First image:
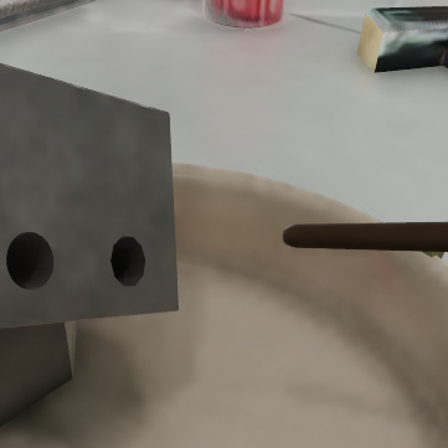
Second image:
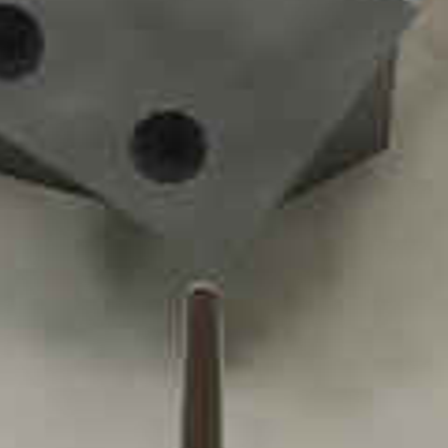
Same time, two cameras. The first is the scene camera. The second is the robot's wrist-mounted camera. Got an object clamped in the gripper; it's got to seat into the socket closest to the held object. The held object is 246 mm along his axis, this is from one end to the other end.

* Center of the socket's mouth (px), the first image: [128, 261]
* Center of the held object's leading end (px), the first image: [286, 235]
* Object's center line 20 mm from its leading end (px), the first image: [404, 236]
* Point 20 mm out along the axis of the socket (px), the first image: [213, 253]
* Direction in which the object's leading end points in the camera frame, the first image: [-0.87, -0.01, 0.49]
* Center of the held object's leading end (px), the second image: [202, 293]
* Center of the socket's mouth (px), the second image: [168, 147]
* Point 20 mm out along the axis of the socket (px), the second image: [164, 232]
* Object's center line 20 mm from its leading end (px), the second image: [202, 410]
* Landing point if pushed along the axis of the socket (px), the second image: [207, 152]
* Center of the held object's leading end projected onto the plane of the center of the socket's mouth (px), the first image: [142, 250]

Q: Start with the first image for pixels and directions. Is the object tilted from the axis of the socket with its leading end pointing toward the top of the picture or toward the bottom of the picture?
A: Up

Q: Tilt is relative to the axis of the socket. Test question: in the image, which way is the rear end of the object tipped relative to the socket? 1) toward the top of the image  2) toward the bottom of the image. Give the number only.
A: 2

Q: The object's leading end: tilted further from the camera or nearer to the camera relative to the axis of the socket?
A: Nearer

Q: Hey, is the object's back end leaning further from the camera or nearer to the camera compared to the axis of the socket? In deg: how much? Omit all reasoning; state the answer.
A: Further, 4°

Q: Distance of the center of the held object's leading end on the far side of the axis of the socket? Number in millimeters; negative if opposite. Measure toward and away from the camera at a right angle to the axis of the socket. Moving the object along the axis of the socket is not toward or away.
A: 4.3

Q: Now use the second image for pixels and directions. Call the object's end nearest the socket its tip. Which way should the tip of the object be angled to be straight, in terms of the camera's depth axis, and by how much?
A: Away from the camera, 7°

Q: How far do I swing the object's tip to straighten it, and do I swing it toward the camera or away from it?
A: 7°, away from the camera
